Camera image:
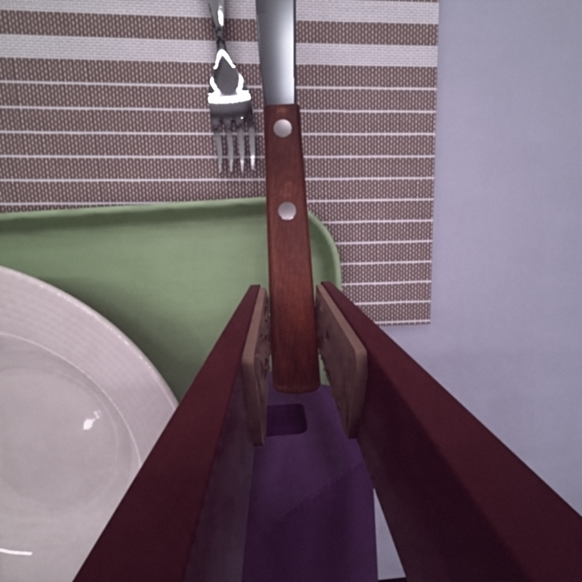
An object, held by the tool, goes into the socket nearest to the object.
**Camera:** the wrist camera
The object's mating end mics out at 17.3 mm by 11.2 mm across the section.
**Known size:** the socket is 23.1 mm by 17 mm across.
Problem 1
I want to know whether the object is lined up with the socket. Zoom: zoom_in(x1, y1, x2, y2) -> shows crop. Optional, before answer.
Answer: zoom_in(170, 220, 500, 550)
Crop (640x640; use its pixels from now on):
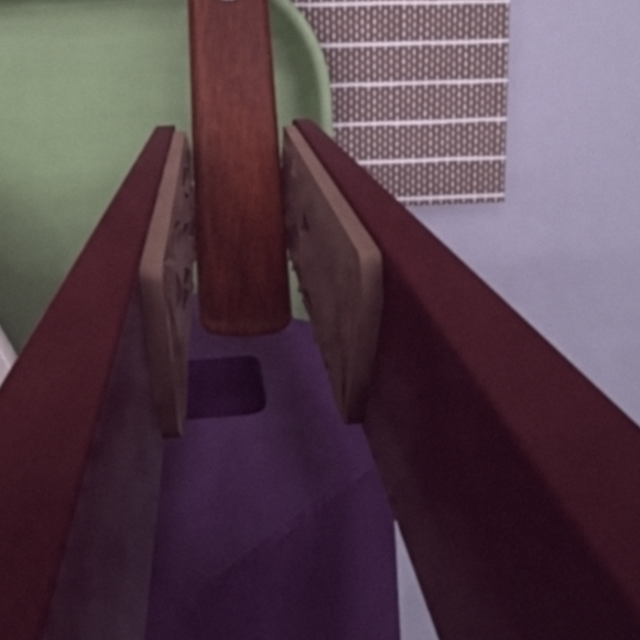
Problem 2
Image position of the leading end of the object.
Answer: (245, 328)
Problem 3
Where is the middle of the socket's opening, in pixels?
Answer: (208, 385)
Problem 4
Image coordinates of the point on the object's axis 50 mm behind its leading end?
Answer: (231, 61)
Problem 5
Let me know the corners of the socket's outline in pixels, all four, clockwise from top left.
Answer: (160, 362), (261, 354), (268, 413), (142, 423)
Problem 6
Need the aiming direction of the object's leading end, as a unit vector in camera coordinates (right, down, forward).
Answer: [0.05, 1.00, 0.00]
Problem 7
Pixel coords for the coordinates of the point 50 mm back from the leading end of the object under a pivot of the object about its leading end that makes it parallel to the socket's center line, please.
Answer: (223, 58)
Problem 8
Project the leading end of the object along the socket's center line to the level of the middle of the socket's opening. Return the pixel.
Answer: (251, 402)
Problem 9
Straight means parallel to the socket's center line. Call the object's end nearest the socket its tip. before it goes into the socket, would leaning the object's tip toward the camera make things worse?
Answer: yes
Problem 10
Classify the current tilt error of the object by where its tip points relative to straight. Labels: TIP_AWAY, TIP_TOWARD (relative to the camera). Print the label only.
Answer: TIP_TOWARD
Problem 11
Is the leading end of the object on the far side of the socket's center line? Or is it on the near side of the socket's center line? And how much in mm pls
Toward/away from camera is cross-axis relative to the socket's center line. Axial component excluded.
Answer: Near side, 6.2 mm
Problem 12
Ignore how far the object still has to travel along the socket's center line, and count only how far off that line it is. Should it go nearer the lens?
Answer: No
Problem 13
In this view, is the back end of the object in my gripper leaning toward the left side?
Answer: No
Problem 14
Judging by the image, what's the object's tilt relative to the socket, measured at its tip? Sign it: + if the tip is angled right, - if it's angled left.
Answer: -1.9°
